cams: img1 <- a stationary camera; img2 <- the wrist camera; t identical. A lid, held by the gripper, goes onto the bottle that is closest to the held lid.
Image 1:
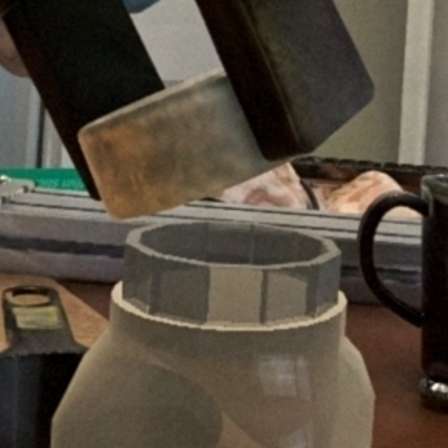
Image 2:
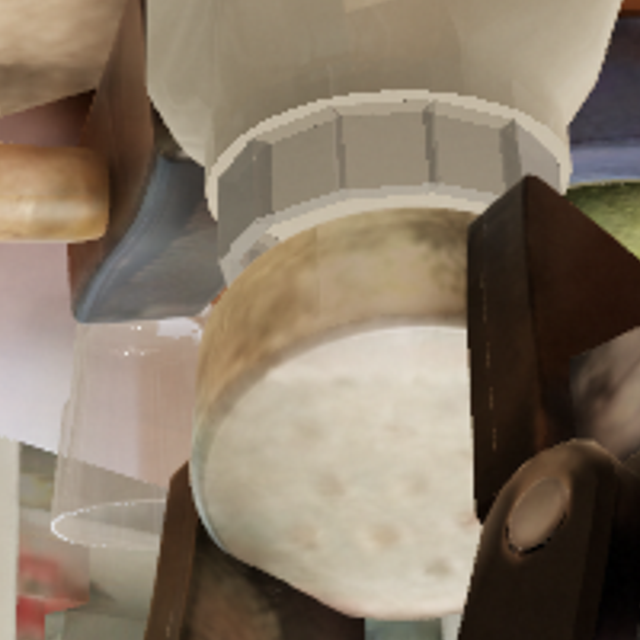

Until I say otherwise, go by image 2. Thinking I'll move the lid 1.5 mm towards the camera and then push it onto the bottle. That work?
No. That move goes the wrong way. Swing the lid's back end 25.0° away from the camera, pivoting on its leading end. Move the lid 1.5 mm away from the camera. Then push it straight on.

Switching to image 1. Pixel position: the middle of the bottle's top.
(232, 240)

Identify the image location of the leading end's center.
(227, 170)

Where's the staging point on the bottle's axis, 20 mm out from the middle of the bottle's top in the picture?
(240, 119)

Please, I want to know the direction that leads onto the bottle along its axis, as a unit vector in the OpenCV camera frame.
[-0.06, 1.00, -0.01]

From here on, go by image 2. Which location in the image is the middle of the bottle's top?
(395, 266)

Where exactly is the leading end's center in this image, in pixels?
(405, 366)

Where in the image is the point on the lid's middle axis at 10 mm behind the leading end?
(411, 441)

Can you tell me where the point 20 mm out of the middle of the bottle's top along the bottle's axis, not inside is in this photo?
(409, 453)

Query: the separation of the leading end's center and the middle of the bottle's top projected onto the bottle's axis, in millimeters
11.5

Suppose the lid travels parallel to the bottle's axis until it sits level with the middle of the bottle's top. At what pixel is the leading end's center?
(397, 259)

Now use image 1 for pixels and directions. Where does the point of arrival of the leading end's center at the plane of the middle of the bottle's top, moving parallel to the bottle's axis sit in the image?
(223, 240)
